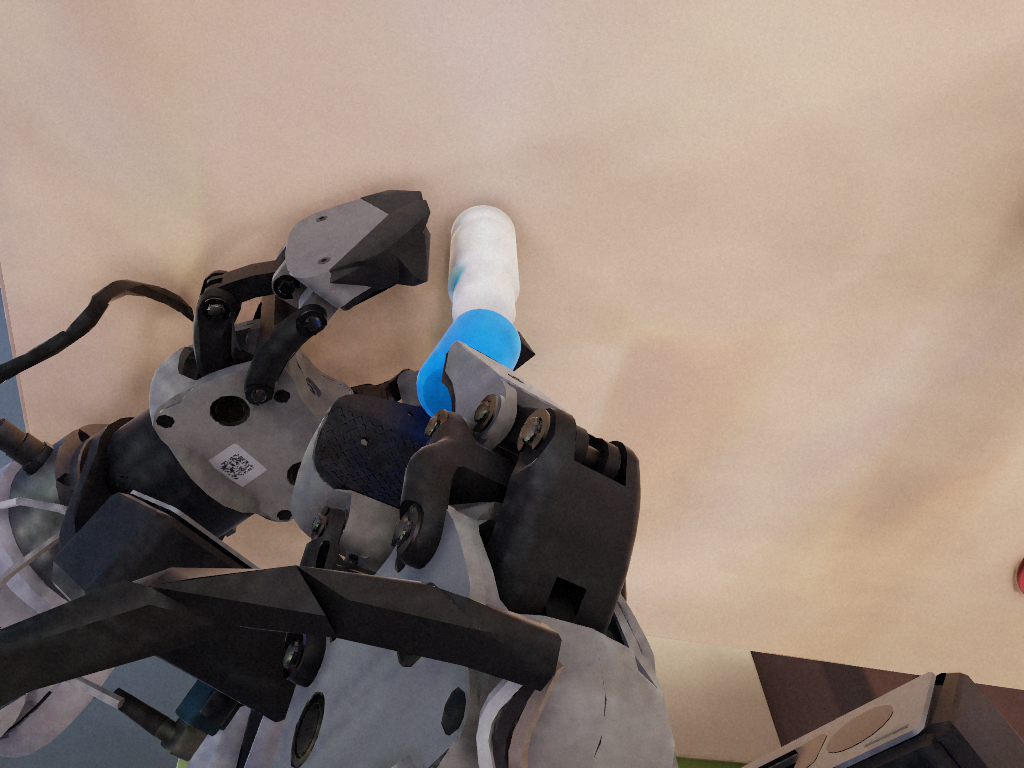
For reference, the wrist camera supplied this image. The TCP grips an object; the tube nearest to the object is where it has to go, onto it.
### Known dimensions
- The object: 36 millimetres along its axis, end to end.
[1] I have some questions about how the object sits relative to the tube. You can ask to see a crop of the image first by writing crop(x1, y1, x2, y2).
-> crop(410, 250, 570, 410)
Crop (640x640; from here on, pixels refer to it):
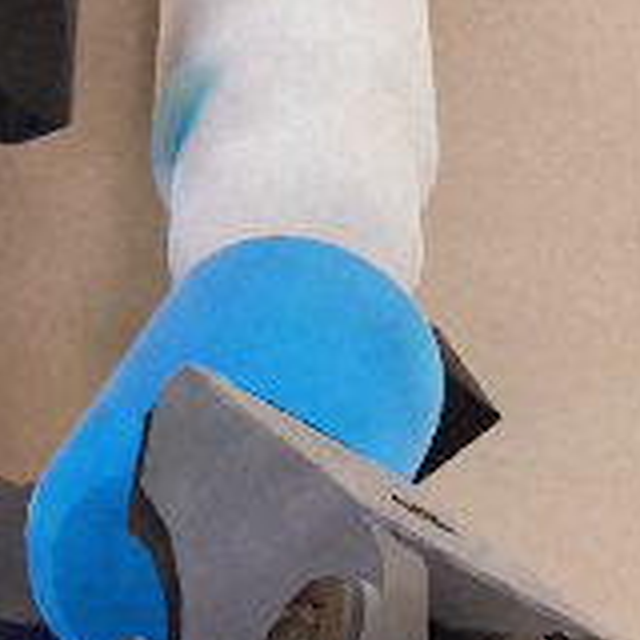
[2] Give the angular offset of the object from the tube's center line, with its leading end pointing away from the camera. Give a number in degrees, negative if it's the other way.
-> 11
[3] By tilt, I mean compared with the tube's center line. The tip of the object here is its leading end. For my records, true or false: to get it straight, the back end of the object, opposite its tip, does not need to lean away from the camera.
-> False
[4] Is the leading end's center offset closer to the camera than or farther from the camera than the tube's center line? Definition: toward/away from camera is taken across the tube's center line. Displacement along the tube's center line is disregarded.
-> Farther
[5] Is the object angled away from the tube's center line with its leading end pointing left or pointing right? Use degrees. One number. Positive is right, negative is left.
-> 14
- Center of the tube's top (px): (295,263)
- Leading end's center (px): (297,372)
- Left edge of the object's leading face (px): (153,357)
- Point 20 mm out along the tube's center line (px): (297,403)
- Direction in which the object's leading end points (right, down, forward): [0.21, -0.47, 0.86]
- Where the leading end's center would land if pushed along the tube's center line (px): (296,279)
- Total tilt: 18°
